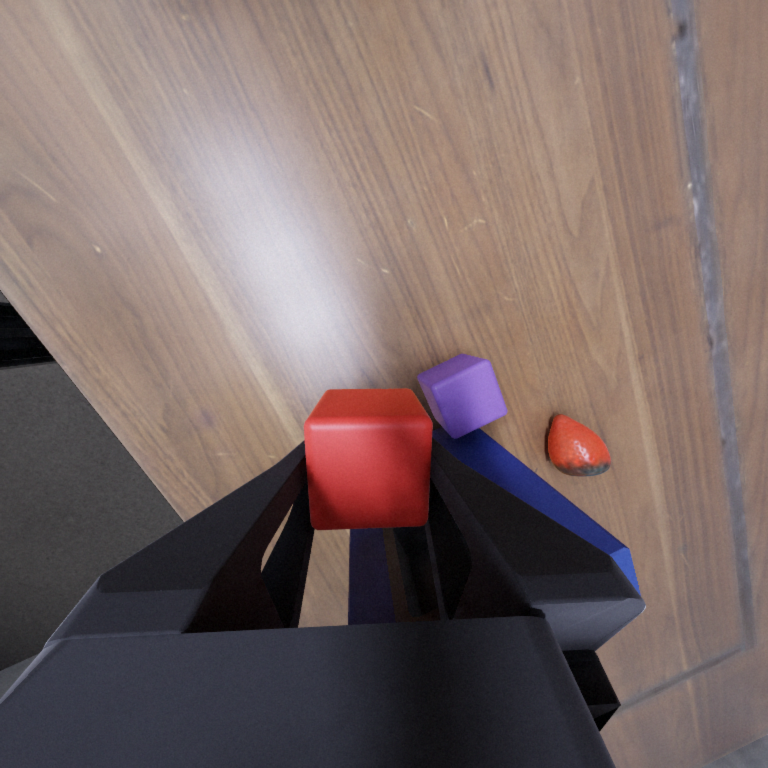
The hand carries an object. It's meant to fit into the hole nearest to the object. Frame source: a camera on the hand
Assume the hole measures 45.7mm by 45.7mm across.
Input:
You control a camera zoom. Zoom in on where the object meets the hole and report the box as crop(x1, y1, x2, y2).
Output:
crop(140, 280, 600, 740)
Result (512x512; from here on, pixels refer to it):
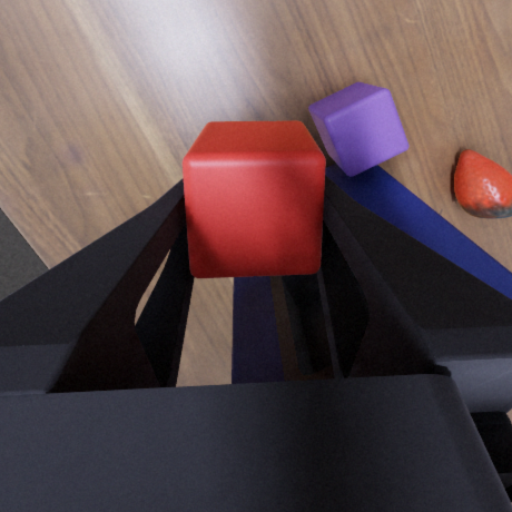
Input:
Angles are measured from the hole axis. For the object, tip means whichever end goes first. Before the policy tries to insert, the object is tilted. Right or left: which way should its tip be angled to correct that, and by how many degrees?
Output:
Right, 24 degrees
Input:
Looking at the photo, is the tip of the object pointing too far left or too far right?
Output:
It's pointing too far left.
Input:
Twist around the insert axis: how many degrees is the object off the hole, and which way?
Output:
4°, clockwise
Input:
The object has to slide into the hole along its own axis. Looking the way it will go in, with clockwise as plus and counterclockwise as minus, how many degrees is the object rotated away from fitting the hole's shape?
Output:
+4°
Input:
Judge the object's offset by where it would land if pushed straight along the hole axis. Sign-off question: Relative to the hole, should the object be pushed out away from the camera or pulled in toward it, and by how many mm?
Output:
In toward the camera, 6.1 mm
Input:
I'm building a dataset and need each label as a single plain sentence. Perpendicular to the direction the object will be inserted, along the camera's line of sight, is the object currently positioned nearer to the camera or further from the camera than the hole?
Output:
It is positioned further from the camera.
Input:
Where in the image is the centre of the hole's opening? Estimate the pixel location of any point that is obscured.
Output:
[339, 291]
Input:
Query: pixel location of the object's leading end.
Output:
[256, 238]
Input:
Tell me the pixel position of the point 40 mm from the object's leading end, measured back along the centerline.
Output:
[255, 138]
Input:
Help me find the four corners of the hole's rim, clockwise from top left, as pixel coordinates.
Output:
[280, 273], [365, 232], [426, 318], [301, 379]
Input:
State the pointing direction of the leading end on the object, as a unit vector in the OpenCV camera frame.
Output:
[0.00, 0.97, 0.23]
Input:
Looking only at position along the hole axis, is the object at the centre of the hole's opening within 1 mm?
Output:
No
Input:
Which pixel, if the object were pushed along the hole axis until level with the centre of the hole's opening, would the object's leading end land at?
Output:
[293, 306]
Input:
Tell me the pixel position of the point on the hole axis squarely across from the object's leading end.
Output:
[305, 220]
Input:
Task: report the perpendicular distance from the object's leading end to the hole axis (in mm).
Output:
20.2 mm
